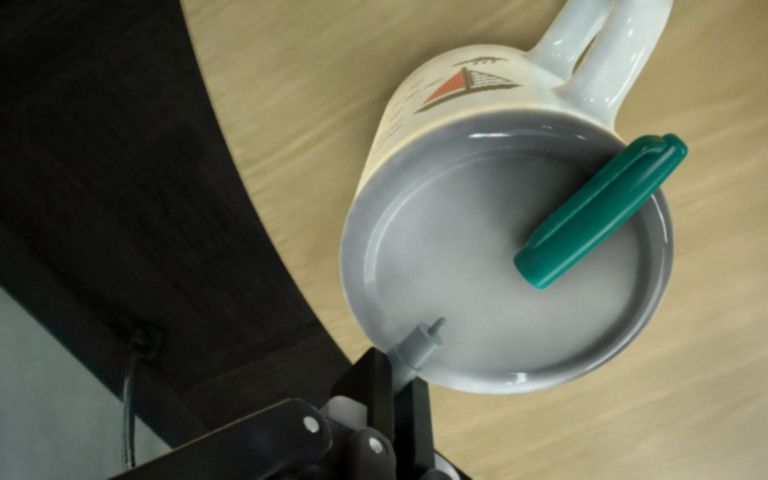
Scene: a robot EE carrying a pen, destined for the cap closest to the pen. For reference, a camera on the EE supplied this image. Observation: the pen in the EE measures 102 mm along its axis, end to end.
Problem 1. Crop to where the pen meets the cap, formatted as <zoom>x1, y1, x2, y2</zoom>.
<zoom>350, 190, 600, 440</zoom>
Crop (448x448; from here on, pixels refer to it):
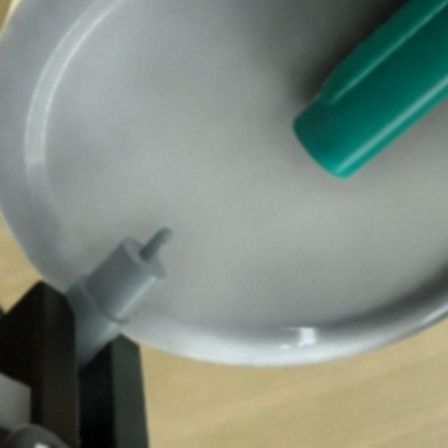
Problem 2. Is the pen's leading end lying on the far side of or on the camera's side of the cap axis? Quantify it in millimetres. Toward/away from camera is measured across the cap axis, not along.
Camera's side, 4.9 mm
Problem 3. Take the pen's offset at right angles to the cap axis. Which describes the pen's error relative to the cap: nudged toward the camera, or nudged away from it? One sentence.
It's nudged toward the camera.
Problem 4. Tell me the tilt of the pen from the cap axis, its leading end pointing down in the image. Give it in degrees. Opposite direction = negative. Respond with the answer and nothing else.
-5
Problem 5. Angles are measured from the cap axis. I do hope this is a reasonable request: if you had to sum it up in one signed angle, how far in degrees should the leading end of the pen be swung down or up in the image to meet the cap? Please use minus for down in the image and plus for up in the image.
-5°
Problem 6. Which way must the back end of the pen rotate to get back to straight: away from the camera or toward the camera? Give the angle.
Away from the camera, 10°
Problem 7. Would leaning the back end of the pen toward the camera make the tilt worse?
Yes
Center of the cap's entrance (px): (320, 147)
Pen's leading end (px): (171, 230)
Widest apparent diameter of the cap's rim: 71 px
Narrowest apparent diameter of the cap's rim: 23 px
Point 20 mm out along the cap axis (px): (232, 224)
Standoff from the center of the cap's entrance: 26.6 mm
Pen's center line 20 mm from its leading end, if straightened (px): (93, 299)
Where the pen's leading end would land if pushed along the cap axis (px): (286, 126)
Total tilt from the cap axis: 11°
